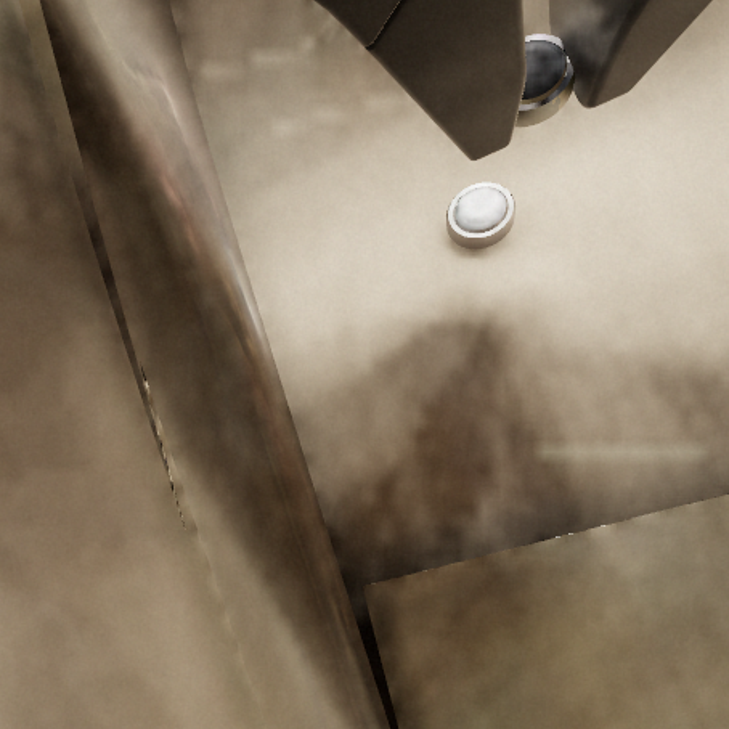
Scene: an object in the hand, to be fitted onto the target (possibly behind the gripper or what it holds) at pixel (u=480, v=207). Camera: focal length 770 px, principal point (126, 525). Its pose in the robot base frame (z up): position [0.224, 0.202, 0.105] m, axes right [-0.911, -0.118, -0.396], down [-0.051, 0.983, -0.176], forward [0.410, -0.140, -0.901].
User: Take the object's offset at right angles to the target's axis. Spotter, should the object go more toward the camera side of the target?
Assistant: No
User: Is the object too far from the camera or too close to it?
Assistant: Too close to the camera, by 0.7 mm.
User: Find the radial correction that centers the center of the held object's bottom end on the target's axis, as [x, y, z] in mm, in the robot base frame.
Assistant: [4.2, -0.7, 0.0]
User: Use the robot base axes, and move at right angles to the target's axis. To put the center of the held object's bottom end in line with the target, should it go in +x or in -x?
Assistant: +x
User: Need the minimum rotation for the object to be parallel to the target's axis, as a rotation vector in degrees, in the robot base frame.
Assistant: [4, 0, 0]
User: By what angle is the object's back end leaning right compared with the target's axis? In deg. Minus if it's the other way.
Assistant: +0.4
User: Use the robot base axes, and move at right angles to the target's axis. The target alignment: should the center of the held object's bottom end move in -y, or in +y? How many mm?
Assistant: 0.7 mm -y
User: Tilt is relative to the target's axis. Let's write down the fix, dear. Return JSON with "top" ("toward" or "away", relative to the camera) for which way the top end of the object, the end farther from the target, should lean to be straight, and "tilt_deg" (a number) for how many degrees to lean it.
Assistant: {"top": "away", "tilt_deg": 4.3}
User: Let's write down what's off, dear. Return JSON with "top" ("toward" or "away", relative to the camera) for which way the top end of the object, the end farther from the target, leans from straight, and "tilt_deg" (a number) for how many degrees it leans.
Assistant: {"top": "toward", "tilt_deg": 4.3}
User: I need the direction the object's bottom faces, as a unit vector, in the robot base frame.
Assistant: [0.01, -0.07, -1.00]
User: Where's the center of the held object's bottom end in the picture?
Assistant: (527, 90)
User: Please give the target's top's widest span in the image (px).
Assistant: 71
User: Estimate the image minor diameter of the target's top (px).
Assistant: 55
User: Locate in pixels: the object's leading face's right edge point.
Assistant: (574, 83)
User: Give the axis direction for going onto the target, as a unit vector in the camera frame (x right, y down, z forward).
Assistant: [0.40, 0.18, 0.90]
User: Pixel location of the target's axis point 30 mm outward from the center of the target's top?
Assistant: (485, 46)
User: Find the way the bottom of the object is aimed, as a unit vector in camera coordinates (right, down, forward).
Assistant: [0.40, 0.10, 0.91]
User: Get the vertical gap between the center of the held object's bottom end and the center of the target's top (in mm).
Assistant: 23.4
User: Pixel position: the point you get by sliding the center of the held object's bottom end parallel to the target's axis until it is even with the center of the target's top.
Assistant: (514, 208)
